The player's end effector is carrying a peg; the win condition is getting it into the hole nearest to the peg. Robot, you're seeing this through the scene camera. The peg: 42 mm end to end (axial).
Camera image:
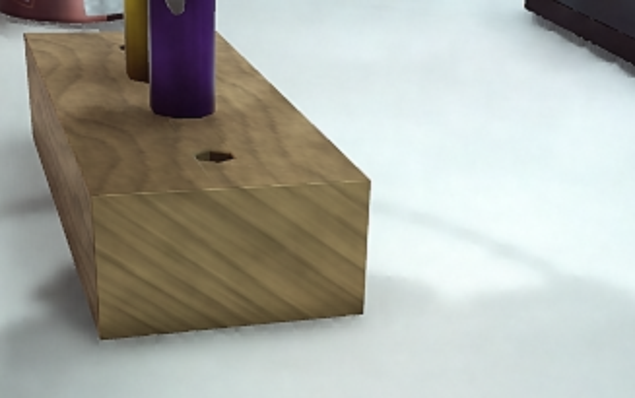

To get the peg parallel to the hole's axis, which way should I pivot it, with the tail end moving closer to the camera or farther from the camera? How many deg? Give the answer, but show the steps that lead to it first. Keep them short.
If it were straight, the peg would be seen about 79° from end-on
It's seen about 75° from end-on
Its tail end leans 79 - 75 = 4° closer to the camera, so its lower end points farther from the camera
Final answer: 4° farther
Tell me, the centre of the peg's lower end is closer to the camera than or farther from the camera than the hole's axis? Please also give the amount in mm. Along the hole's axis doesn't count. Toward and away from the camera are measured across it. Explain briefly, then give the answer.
Lower end at x=178, y=13, hole at x=214, y=155
Gap along the axis ≈ 21.6 mm
Pushed straight in, it lands at x=181, y=146
Its miss has a component of 8.4 px farther from the camera
Scale that way ≈ 1.82 px/mm
Offset = 8.4 / 1.82 = 4.6 mm
Final answer: 4.6 mm farther
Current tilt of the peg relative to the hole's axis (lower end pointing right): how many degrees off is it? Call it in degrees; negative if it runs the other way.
9
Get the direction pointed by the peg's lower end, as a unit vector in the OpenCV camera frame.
[0.08, 0.82, 0.56]
